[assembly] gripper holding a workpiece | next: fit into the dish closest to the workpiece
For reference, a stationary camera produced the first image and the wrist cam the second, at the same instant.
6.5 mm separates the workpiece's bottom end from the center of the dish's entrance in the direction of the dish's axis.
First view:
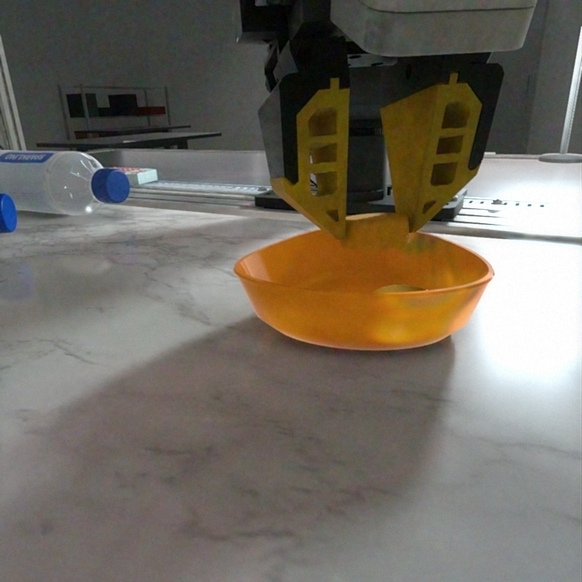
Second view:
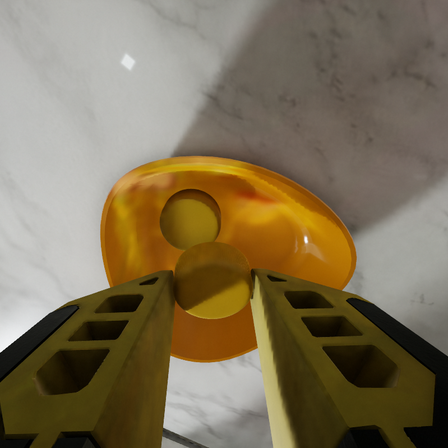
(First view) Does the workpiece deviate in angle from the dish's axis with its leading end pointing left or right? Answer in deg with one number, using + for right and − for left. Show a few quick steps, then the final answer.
Leading end at (374, 243)
10 mm back along its center line: (373, 221)
If it were straight, that would be at (374, 221)
The difference has a component of 1.7 px left
At about 2.32 px/mm, that's 1.7 / 2.32 = 0.7 mm
Its back end leans asin(0.7 / 10) = 4° that way, so its leading end points right
So: 4

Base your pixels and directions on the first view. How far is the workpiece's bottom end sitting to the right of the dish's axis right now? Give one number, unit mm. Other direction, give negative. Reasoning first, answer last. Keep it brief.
Leading end at (374, 243), dish at (359, 254)
Gap along the axis ≈ 6.5 mm
Pushed straight in, it lands at (373, 258)
Its miss has a component of 13.7 px right
Scale that way ≈ 2.23 px/mm
Offset = 13.7 / 2.23 = 6.1 mm
So: 6.1

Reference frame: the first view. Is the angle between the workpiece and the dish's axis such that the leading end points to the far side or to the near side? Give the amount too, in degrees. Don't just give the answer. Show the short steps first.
Leading end at (374, 243)
10 mm back along its center line: (373, 221)
If it were straight, that would be at (374, 221)
The difference has a component of 0.6 px to the far side
At about 0.53 px/mm, that's 0.6 / 0.53 = 1.1 mm
Its back end leans asin(1.1 / 10) = 6° that way, so its leading end points to the near side
So: 6° to the near side

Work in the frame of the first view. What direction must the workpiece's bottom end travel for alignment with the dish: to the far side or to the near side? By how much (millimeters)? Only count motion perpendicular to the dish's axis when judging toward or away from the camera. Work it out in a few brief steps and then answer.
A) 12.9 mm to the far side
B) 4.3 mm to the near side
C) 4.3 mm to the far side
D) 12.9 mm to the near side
The first view: leading end at (374, 243), dish at (359, 254)
The second view: leading end at (212, 271), dish at (222, 274)
Let g be the gap along the axis, d the offset away from the first view's camera, and s the offset to the right in the first view
s ≈ 6.1 mm
In the first view it looks 5.0 mm out along the axis: 0.96 g + 0.29 d = 5.0
In the second view it looks -1.4 mm out along the axis: 0.58 g + 0.75 d - 0.32 s = -1.4
Solving: g = 6.5 mm, d = -4.3 mm
So: C
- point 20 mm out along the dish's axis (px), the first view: (361, 211)
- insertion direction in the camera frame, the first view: [0.03, 0.93, 0.37]
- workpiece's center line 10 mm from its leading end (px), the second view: (212, 290)
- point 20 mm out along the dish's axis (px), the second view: (224, 307)
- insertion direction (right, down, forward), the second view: [0.01, -0.39, 0.92]
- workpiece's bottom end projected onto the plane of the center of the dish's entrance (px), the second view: (212, 263)

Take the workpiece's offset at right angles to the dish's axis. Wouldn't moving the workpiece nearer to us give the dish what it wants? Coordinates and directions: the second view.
No
